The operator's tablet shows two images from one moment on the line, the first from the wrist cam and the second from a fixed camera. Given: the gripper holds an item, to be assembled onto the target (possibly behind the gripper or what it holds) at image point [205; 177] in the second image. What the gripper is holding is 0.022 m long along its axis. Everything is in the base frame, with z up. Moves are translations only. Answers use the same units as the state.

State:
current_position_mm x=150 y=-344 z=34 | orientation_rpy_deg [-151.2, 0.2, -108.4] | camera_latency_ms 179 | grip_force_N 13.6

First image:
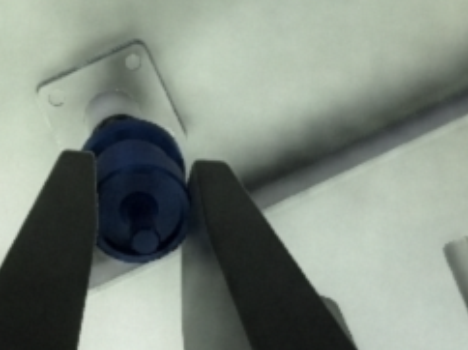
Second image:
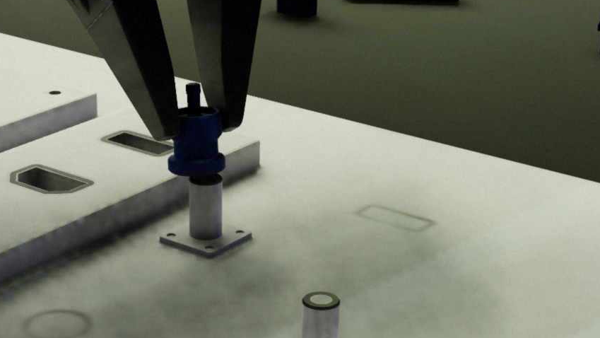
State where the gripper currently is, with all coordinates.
x=150 y=-344 z=34
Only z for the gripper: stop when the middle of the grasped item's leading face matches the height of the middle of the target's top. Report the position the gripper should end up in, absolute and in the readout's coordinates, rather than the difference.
x=150 y=-344 z=33
